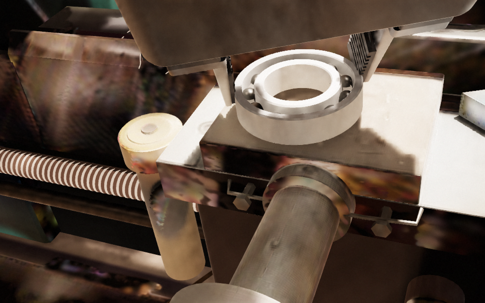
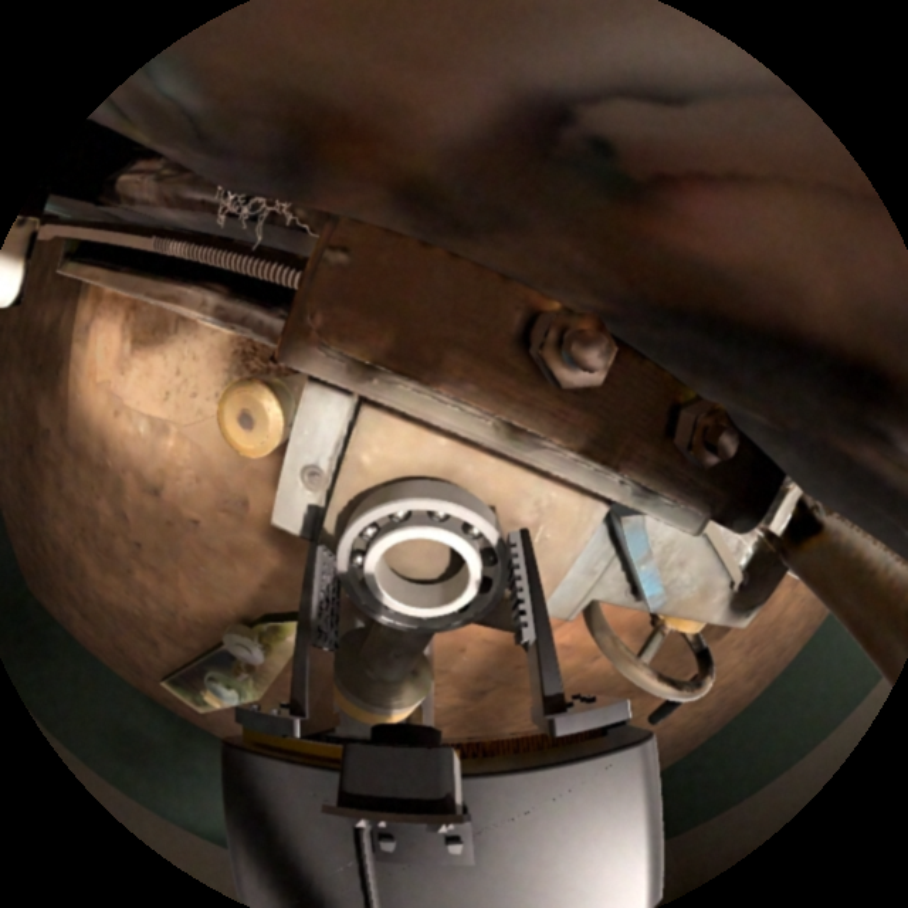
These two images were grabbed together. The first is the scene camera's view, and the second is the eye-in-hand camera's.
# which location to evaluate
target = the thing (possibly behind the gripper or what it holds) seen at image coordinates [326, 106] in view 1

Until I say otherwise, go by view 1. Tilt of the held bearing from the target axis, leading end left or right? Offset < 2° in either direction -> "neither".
neither

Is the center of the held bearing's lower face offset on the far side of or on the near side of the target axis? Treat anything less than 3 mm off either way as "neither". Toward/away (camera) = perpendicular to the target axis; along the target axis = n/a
near side

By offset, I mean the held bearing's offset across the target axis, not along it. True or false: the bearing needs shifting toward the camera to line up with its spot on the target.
False

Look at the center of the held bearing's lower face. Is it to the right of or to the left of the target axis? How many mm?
left, 15.2 mm

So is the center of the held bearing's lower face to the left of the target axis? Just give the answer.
yes

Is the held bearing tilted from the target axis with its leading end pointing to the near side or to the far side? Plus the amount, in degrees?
far side, 1°
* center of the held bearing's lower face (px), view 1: (299, 106)
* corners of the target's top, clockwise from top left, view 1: (257, 56), (445, 73), (422, 176), (197, 142)
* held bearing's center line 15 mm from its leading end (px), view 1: (297, 84)
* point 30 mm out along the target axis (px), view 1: (324, 60)
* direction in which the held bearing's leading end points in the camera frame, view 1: [0.12, 0.77, 0.63]
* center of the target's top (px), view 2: (460, 539)
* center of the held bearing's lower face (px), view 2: (424, 552)
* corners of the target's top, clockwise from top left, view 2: (368, 383), (621, 491), (522, 636), (309, 571)
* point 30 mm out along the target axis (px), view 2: (464, 582)
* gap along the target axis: 4.7 mm
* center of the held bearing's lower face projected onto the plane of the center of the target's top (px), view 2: (424, 546)
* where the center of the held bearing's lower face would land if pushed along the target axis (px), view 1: (299, 113)
